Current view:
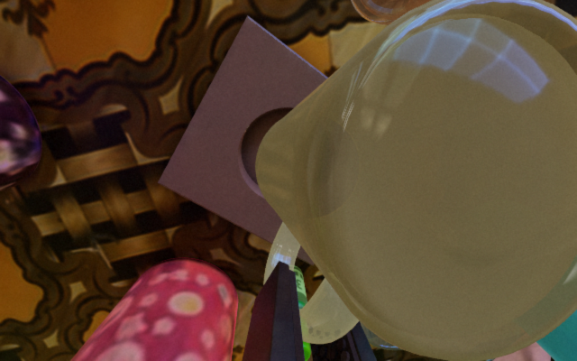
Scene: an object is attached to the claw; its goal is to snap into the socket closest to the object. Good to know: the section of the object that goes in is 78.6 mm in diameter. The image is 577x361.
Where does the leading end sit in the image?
[310, 167]

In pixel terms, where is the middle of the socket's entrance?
[287, 158]

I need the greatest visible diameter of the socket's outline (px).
98 px

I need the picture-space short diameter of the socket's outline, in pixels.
95 px

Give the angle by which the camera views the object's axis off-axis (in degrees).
16 degrees

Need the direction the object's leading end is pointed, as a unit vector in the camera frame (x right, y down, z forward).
[-0.18, -0.09, 0.98]

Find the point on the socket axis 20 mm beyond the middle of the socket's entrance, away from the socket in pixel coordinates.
[288, 164]

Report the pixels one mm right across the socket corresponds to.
1.2

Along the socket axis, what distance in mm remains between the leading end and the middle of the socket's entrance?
Hard to tell when looking along the axis: roughly 18 to 39 mm. A look from the side would settle it.

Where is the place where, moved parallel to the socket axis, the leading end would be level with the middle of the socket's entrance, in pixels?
[305, 157]

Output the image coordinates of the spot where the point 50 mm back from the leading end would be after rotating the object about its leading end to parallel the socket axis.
[325, 193]

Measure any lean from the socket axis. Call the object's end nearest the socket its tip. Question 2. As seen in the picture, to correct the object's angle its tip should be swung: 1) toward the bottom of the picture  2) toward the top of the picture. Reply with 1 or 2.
2

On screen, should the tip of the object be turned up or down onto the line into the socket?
up

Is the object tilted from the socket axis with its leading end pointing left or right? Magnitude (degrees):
Left, 7 degrees

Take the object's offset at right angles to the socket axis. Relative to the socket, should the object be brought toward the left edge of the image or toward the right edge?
It should be brought toward the left edge.

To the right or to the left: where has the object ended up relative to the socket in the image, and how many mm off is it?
To the right, 15.3 mm
